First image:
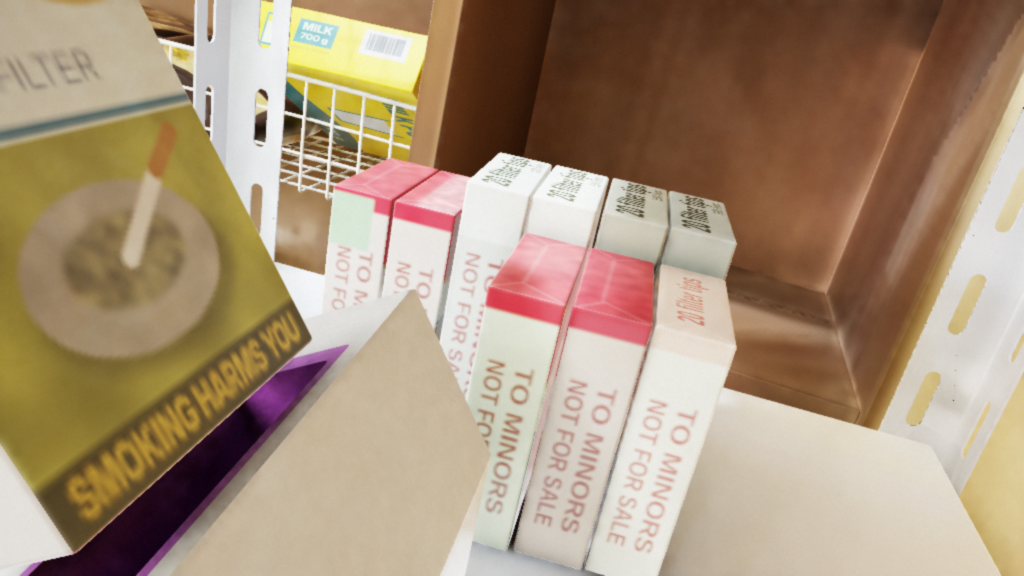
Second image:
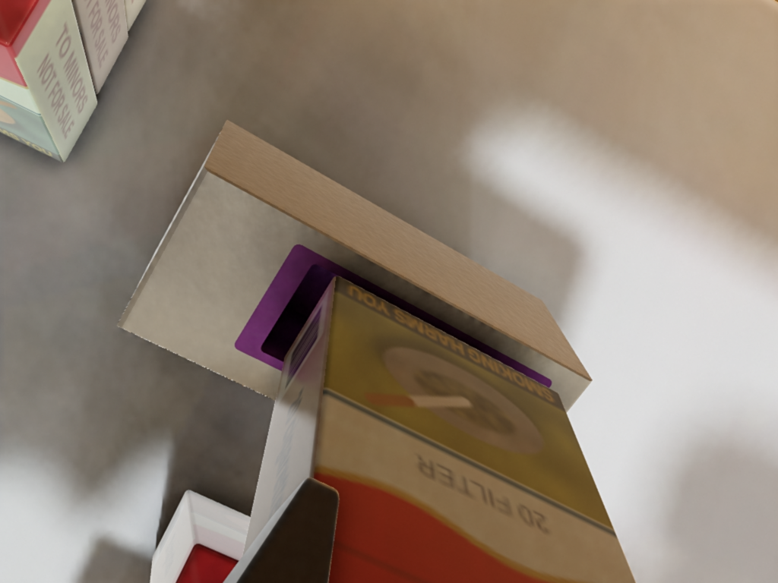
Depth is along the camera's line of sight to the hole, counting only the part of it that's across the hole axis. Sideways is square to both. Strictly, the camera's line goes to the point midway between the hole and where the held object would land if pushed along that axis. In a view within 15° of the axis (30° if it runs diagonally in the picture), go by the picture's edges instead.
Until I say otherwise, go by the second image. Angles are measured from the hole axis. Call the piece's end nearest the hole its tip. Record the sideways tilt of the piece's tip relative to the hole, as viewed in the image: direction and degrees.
Right, 4°

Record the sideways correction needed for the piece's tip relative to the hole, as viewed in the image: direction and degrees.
Left, 4°

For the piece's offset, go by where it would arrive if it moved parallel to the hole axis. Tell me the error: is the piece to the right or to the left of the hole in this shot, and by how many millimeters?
To the right, 4.9 millimeters

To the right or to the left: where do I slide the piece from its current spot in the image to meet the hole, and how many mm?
To the left, 4.9 mm
